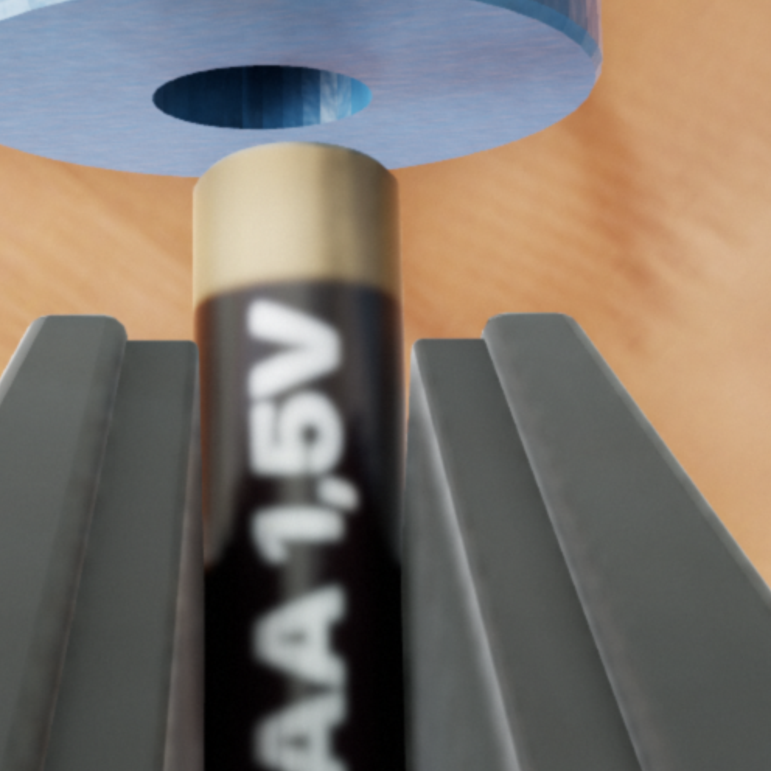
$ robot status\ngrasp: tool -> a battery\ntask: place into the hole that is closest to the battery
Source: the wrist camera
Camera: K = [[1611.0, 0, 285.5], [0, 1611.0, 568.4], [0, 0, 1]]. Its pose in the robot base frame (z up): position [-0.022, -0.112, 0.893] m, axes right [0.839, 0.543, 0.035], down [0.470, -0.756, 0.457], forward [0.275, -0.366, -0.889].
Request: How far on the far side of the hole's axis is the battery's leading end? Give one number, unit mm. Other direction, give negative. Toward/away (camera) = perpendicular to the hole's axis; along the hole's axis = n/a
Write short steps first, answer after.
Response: Leading end at [296, 160], hole at [262, 99]
Gap along the axis ≈ 3.8 mm
Pushed straight in, it lands at [295, 84]
Its miss has a component of 14.7 px toward the camera
Scale that way ≈ 5.78 px/mm
Offset = 14.7 / 5.78 = 2.5 mm
=> -2.5
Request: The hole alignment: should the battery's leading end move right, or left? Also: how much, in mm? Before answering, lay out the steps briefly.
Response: Leading end at [296, 160], hole at [262, 99]
Gap along the axis ≈ 3.8 mm
Pushed straight in, it lands at [295, 84]
Its miss has a component of 33.2 px right
Scale that way ≈ 19.6 px/mm
Offset = 33.2 / 19.6 = 1.7 mm
=> Left, 1.7 mm
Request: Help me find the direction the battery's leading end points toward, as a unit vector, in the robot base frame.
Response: [-0.41, 0.66, -0.63]
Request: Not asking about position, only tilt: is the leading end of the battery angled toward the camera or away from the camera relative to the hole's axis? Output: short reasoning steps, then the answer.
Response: If it were straight, the battery would be seen about 76° from end-on
It's seen about 64° from end-on
Its tail end leans 76 - 64 = 12° toward the camera, so its leading end points away from the camera
=> Away
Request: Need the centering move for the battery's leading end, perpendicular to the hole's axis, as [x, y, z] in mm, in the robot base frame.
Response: [-0.7, -1.9, -2.3]
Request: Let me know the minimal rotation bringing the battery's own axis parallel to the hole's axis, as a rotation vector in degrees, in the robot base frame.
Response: [10, 7, 1]
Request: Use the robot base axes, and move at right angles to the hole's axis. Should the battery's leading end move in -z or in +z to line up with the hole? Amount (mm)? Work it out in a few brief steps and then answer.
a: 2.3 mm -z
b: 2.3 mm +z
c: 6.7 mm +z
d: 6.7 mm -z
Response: Move right ≈ -1.7 mm, along [0.83, 0.55, 0.03]
Move away from the camera ≈ 2.5 mm, along [0.27, -0.37, -0.89]
z: -1.7 × 0.03 + 2.5 × -0.89 = -2.3 mm
=> a
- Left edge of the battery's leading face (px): [199, 161]
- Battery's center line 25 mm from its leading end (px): [302, 653]
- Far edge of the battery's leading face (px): [296, 202]
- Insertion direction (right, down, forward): [-0.02, -1.00, 0.00]
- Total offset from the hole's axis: 3.1 mm
